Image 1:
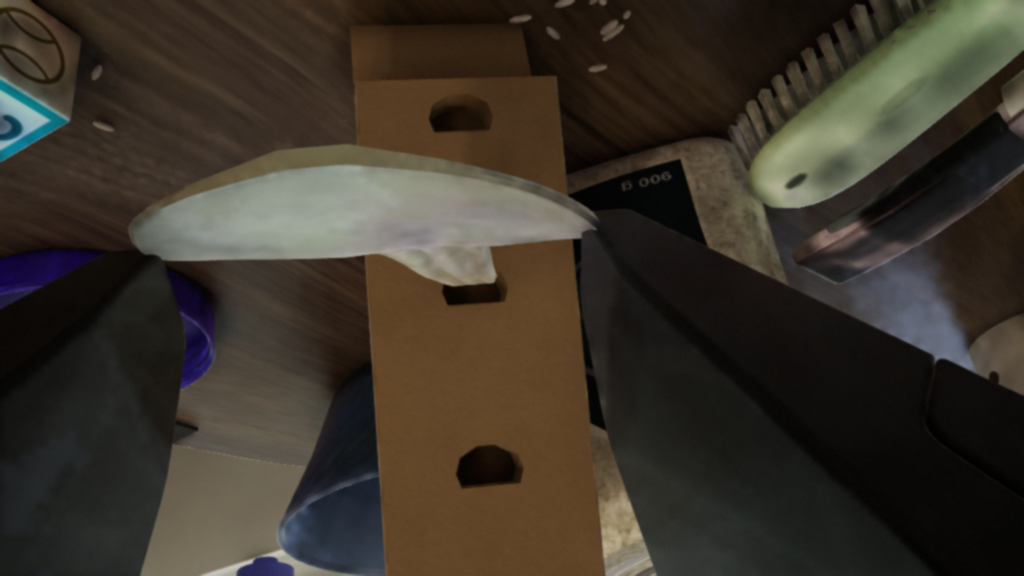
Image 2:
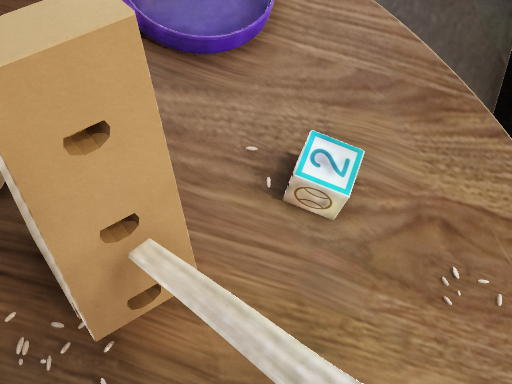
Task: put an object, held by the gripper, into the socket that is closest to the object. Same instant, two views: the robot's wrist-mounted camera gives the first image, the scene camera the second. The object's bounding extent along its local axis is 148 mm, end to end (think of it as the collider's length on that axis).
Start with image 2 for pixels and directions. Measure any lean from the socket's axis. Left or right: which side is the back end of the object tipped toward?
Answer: Right
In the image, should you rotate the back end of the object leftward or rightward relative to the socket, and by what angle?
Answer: Leftward, 12°
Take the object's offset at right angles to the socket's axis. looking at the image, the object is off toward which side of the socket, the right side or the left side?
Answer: the right side
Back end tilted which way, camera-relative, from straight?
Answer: Toward the camera.
